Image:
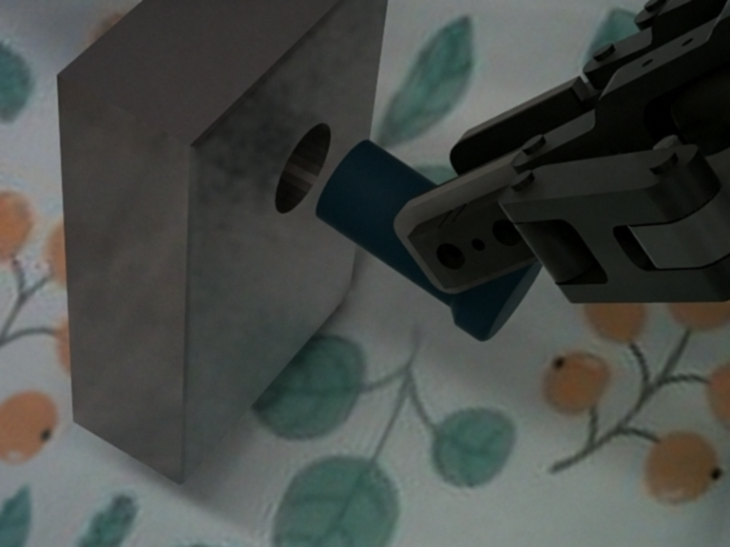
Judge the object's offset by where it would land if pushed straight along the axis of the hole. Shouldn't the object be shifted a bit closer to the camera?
Yes
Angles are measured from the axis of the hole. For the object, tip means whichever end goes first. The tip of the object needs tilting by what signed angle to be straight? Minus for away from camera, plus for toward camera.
-5°
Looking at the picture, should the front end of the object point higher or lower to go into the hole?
lower
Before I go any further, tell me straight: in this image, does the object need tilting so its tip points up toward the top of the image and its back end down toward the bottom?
No
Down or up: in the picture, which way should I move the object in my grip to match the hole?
down
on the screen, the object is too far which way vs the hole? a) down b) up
b
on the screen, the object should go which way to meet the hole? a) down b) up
a
